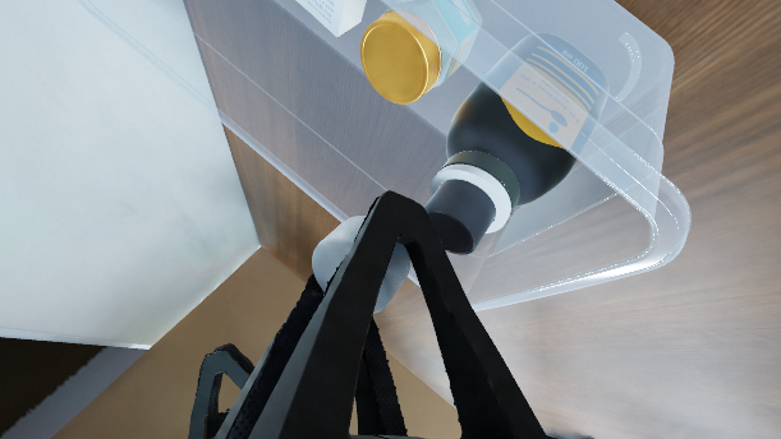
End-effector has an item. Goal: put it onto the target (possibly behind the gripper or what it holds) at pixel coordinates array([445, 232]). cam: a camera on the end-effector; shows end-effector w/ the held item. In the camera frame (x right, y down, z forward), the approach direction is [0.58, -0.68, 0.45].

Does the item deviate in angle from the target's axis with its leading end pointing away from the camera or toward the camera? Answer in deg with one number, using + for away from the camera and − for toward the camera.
23
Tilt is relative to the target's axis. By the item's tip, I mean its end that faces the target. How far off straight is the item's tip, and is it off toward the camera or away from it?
23°, away from the camera
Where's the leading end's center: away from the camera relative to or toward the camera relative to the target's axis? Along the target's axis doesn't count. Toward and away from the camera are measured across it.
Away
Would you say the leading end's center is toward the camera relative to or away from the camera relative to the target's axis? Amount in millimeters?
Away, 13 mm
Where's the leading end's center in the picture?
(371, 252)
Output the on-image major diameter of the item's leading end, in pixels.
84 px
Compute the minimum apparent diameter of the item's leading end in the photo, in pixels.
60 px
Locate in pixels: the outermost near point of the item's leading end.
(390, 225)
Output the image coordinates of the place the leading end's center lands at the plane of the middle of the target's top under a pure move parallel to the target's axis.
(398, 220)
